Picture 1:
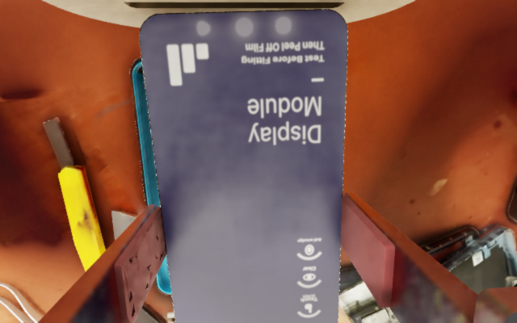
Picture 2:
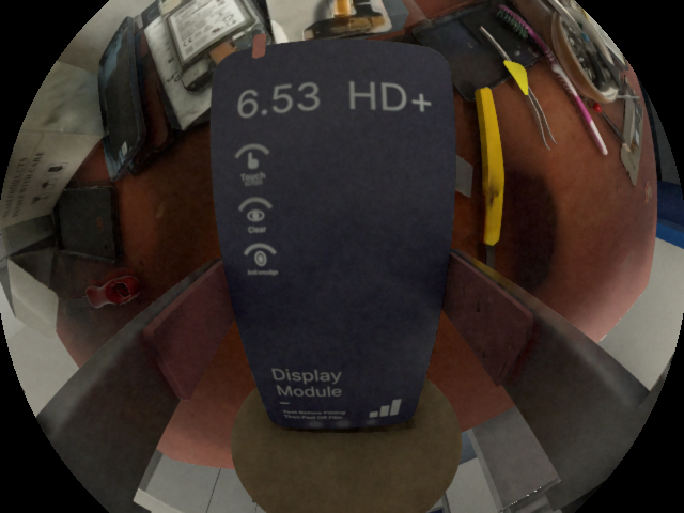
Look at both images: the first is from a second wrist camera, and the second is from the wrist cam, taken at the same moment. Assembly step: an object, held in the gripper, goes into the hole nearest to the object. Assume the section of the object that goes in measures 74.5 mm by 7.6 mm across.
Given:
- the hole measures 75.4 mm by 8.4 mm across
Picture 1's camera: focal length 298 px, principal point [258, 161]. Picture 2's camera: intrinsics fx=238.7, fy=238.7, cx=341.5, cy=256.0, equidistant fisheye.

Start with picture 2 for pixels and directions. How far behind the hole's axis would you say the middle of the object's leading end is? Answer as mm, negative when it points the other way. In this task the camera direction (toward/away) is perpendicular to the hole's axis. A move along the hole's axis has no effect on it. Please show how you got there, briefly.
Picture 2: leading end at [342, 423], hole at [346, 426]
Picture 1: leading end at [244, 12], hole at [237, 5]
Let g be the gap along the axis, d the offset away from picture 2's camera, and s the offset to the right in picture 2
s ≈ -2.5 mm
In picture 2 it looks 1.9 mm out along the axis: 0.51 g + 0.86 d + 0.01 s = 1.9
In picture 1 it looks 2.4 mm out along the axis: 0.97 g + 0.23 d - 0.01 s = 2.4
Solving: g = 2.2 mm, d = 0.9 mm
Final answer: 0.9
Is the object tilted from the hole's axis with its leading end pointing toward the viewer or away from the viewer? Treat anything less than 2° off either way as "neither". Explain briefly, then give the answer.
If it were straight, the object would be seen about 32° from end-on
It's seen about 31° from end-on
Its rear end leans 32 - 31 = 1° toward the viewer, so its leading end points away from the viewer
Final answer: neither
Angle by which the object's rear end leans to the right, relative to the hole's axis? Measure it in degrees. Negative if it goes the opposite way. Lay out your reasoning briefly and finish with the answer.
Leading end at [342, 423]
50 mm back along its center line: [339, 359]
If it were straight, that would be at [341, 359]
The difference has a component of 1.9 px to the left
At about 2.51 px/mm, that's 1.9 / 2.51 = 0.8 mm
Its rear end leans asin(0.8 / 50) = 1° that way, so its leading end points to the right
Final answer: -1
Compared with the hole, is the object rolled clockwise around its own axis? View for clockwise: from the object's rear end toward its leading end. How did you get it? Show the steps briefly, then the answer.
Across its leading end, its midline runs from [280, 422] to [403, 418]
Matched to the hole, that would run from [280, 420] to [404, 419]
So it's rolled about 2° anticlockwise
Final answer: no
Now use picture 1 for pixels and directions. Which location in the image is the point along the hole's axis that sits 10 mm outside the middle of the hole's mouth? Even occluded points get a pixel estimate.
[238, 35]
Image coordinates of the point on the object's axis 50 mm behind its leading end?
[250, 149]
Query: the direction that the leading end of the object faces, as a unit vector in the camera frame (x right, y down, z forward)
[-0.04, -0.97, -0.25]
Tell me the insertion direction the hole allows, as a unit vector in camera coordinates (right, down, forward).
[-0.02, -0.97, -0.25]
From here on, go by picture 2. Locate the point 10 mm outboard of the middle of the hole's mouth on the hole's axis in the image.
[346, 417]
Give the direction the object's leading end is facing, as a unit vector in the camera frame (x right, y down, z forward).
[0.02, 0.95, 0.32]
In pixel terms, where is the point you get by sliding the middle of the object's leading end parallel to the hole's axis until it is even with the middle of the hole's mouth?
[342, 425]
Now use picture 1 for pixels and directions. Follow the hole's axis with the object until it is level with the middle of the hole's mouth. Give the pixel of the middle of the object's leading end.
[244, 6]
